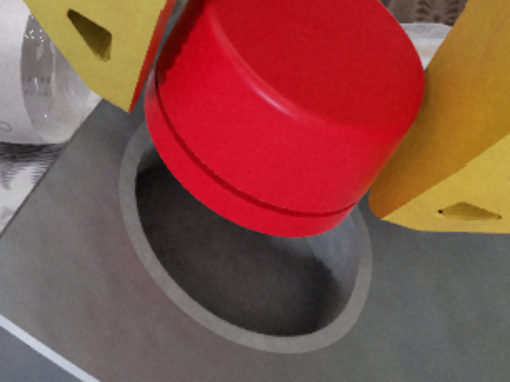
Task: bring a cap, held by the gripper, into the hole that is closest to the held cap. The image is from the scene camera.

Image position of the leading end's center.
(256, 134)
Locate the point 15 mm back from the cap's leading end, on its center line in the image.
(316, 43)
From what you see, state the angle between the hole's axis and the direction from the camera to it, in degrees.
46°
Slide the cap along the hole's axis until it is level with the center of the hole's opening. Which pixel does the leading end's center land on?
(226, 177)
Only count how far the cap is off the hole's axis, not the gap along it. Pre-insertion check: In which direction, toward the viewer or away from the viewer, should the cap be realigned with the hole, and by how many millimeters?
Toward the viewer, 2.4 mm
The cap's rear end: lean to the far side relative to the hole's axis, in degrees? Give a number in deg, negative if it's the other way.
+1
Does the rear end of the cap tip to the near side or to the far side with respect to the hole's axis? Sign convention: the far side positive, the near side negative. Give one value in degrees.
+1
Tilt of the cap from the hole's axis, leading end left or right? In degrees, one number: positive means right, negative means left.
+3
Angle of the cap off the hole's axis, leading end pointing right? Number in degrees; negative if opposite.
+3
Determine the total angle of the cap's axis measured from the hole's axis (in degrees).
4°
